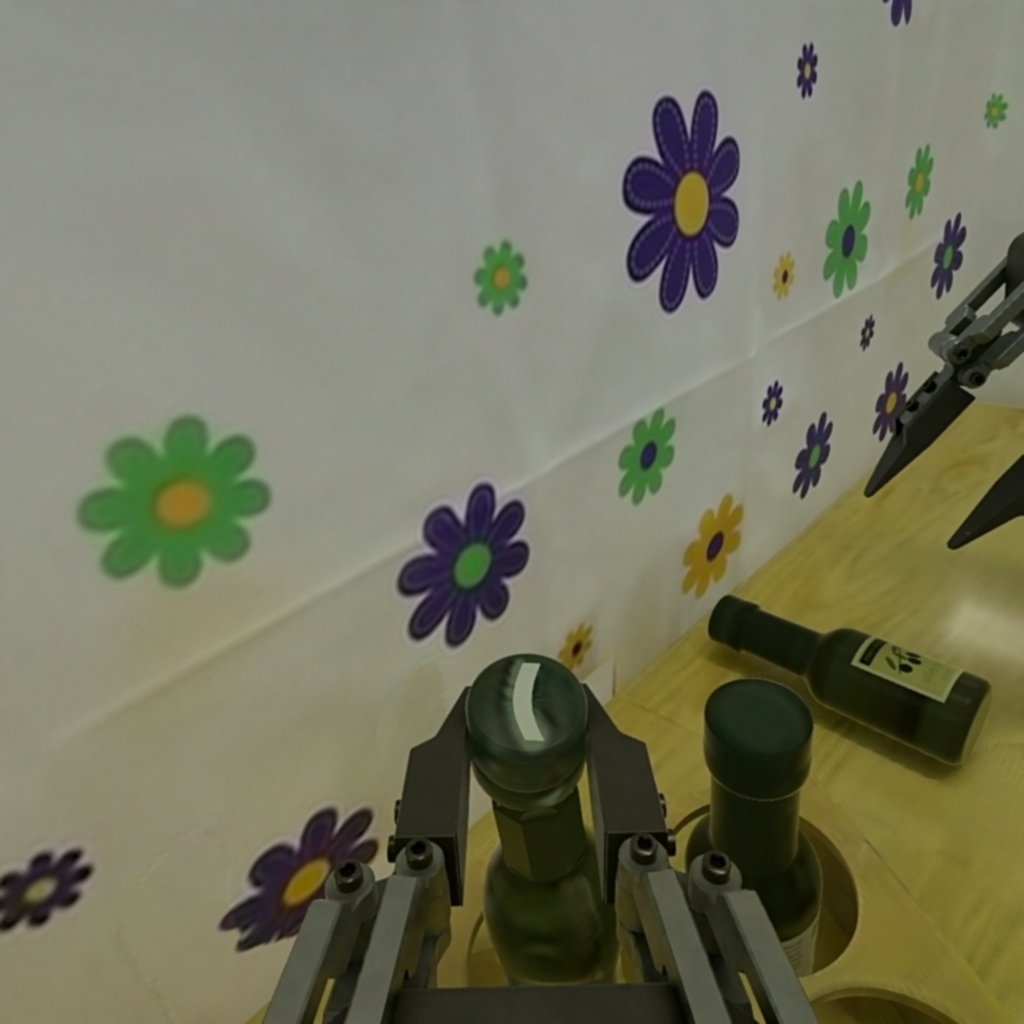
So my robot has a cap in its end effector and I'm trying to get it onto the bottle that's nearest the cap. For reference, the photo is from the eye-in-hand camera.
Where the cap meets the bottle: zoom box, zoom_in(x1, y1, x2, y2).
zoom_in(390, 640, 640, 890)
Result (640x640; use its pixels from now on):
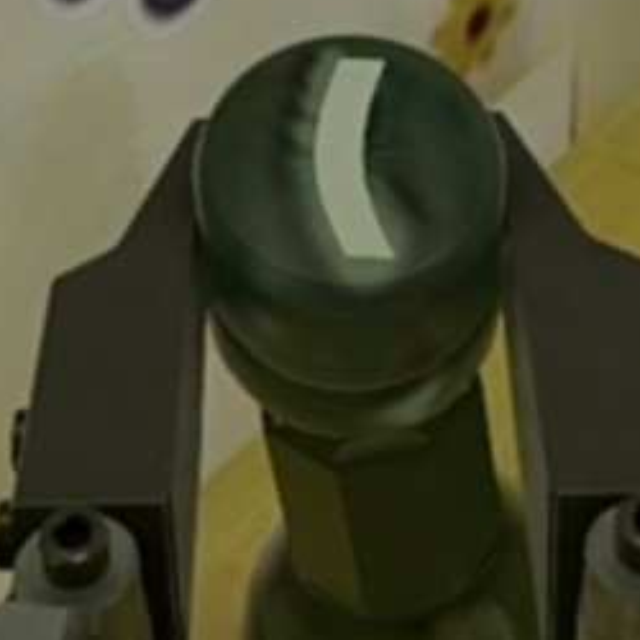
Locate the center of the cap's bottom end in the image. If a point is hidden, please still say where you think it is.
x=353, y=301
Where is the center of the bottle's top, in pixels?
x=365, y=370
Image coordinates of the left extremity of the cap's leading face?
x=211, y=325
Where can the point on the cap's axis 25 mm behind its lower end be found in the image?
x=349, y=174
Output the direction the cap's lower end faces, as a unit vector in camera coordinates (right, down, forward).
[0.03, 0.74, 0.67]
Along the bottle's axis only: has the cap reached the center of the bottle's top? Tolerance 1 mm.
no
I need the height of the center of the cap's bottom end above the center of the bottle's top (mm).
11 mm
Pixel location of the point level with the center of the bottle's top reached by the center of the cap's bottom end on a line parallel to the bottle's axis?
x=367, y=372
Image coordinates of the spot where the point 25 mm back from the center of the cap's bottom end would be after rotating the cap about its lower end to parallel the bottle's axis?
x=321, y=132
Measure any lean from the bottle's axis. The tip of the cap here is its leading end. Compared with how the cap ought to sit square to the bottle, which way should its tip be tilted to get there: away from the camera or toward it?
Toward it
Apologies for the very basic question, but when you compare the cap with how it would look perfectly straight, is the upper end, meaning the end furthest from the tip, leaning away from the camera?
No
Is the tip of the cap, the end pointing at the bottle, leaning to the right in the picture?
No
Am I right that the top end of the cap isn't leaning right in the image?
No
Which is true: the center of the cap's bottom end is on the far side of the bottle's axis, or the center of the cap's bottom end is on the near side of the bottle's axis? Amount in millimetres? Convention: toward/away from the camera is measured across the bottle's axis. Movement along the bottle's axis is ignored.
0 mm
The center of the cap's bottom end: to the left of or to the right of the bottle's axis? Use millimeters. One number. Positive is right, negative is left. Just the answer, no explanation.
0
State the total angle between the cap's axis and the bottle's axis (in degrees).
14 degrees
